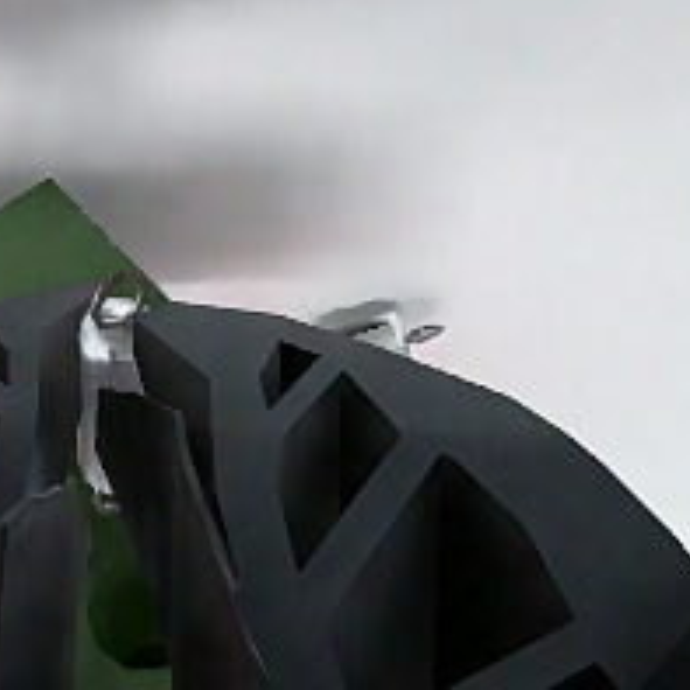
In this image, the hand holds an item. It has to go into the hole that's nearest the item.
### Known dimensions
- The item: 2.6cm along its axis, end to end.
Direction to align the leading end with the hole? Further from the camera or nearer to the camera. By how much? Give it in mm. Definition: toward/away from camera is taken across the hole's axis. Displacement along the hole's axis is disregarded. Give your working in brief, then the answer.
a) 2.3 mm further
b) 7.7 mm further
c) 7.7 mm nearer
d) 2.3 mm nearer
Leading end at [120, 511], hole at [142, 610]
Gap along the axis ≈ 2.3 mm
Pushed straight in, it lands at [123, 525]
Its miss has a component of 87.2 px further from the camera
Scale that way ≈ 11.38 px/mm
Offset = 87.2 / 11.38 = 7.7 mm
So: c
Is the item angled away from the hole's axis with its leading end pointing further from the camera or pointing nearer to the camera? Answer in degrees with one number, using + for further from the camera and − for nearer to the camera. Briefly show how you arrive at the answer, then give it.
If it were straight, the item would be seen about 30° from end-on
It's seen about 42° from end-on
Its back end leans 42 - 30 = 12° further from the camera, so its leading end points nearer to the camera
So: -12
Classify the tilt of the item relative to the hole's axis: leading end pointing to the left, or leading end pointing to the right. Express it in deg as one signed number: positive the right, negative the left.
-8
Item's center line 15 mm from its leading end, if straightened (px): [102, 412]
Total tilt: 14°
